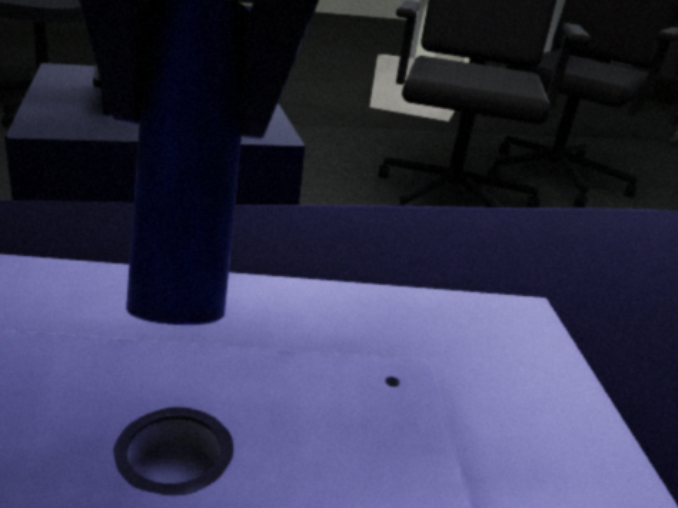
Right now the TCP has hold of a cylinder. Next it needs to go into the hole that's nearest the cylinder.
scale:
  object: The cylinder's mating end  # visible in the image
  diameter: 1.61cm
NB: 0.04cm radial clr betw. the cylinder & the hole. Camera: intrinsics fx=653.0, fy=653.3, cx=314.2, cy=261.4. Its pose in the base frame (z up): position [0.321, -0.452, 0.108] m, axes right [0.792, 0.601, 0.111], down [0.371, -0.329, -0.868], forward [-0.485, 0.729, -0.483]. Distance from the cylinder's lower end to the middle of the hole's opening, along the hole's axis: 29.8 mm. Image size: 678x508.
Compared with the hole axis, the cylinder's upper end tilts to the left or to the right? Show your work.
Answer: Lower end at (176, 314)
30 mm back along its center line: (190, 131)
If it were straight, that would be at (177, 141)
The difference has a component of 13.6 px to the right
At about 6.71 px/mm, that's 13.6 / 6.71 = 2.0 mm
Its upper end leans asin(2.0 / 30) = 4° that way, so its lower end points to the left
Answer: Right

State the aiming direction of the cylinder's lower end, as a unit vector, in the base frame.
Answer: [0.22, -0.30, -0.93]

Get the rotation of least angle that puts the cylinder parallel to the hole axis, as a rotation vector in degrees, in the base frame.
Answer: [17, 13, 0]

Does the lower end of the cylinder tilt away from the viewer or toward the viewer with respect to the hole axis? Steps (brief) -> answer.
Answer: If it were straight, the cylinder would be seen about 56° from end-on
It's seen about 77° from end-on
Its upper end leans 77 - 56 = 21° away from the viewer, so its lower end points toward the viewer
Answer: Toward

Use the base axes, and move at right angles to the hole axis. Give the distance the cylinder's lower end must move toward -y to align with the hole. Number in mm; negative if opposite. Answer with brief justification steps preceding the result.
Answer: Move to the right ≈ 0.0 mm, along [0.68, 0.74, 0.00]
Move away from the viewer ≈ -0.5 mm, along [-0.74, 0.68, 0.00]
y: 0.0 × 0.74 + -0.5 × 0.68 = -0.3 mm
Answer: +0.3

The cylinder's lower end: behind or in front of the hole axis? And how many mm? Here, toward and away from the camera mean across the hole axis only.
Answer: Behind, 0.5 mm

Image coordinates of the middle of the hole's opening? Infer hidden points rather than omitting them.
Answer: (174, 447)

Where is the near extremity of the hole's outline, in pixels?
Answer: (174, 483)

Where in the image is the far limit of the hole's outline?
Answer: (174, 415)

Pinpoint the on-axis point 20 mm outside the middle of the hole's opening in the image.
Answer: (175, 362)

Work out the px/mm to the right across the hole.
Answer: 5.5

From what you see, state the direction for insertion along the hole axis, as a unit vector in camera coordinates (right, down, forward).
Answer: [-0.11, 0.87, 0.48]

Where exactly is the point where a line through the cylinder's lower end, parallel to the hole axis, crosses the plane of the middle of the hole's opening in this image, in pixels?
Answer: (174, 445)

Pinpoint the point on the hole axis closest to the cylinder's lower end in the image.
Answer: (175, 315)

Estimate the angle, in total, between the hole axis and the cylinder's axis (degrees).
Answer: 22°
